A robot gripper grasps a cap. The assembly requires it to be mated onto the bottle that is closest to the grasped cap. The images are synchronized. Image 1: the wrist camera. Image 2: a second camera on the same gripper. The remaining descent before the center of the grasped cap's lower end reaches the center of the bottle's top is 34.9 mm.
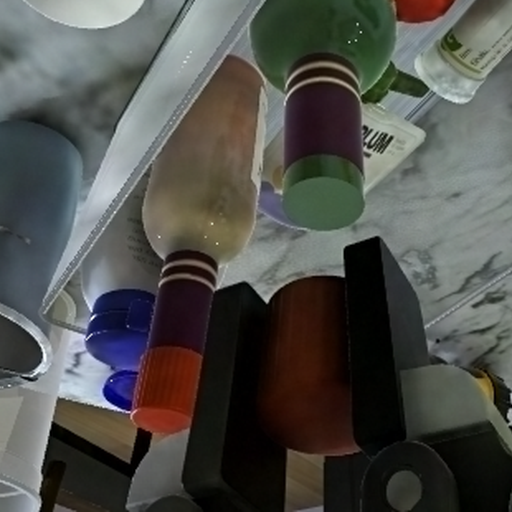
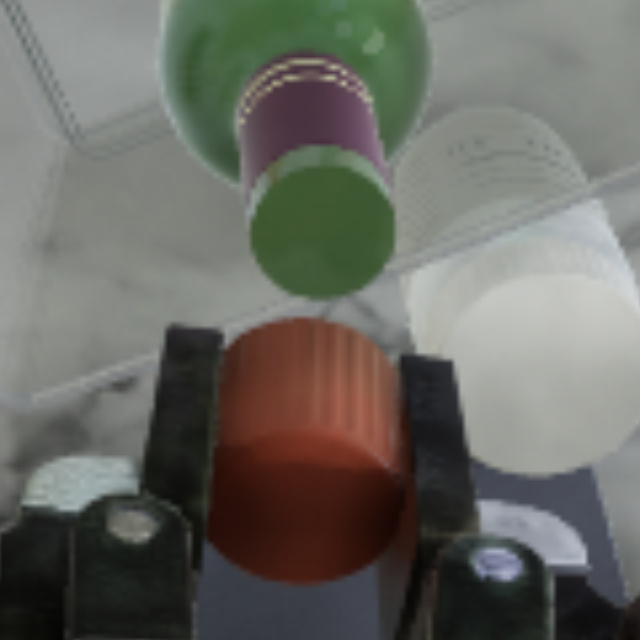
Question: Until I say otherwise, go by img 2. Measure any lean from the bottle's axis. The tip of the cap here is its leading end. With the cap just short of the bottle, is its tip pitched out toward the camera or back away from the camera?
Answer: Out toward the camera
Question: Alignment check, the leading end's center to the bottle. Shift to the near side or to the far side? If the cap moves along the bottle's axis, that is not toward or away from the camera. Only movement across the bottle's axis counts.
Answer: Near side
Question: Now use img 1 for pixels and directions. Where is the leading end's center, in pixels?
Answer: [325, 315]
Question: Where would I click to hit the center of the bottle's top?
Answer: [323, 205]
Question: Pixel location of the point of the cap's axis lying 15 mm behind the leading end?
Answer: [325, 384]
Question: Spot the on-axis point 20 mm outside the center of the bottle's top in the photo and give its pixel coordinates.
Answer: [323, 274]
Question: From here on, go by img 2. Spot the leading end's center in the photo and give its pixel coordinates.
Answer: [302, 397]
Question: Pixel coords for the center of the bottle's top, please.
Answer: [323, 233]
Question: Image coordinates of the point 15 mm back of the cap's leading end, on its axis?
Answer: [301, 474]
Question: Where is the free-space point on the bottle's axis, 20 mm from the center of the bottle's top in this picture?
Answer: [333, 296]
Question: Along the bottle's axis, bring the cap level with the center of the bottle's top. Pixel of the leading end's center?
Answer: [289, 275]
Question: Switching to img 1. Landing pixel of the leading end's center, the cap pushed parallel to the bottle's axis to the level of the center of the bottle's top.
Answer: [325, 183]
